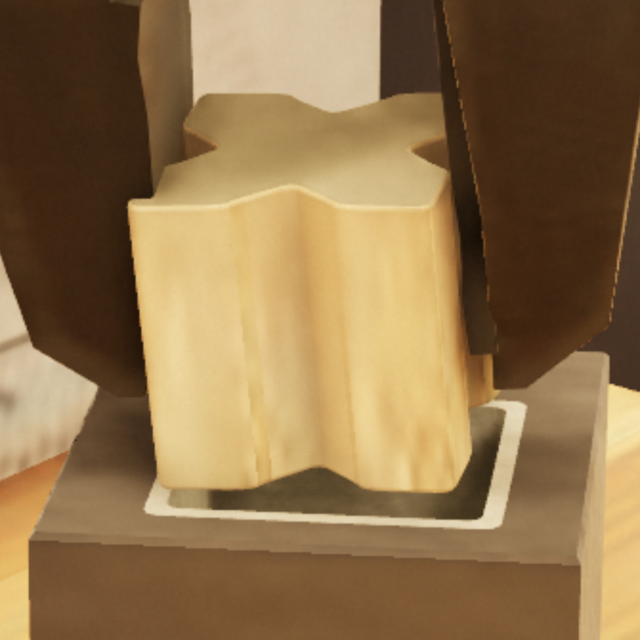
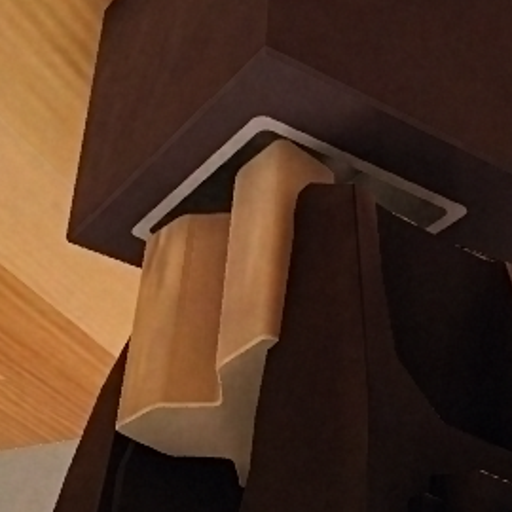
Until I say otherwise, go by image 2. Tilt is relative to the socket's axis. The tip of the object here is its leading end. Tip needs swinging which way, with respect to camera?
Toward the camera.

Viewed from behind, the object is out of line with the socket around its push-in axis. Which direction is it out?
Clockwise

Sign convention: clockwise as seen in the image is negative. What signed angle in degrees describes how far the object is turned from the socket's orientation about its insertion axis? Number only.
-6
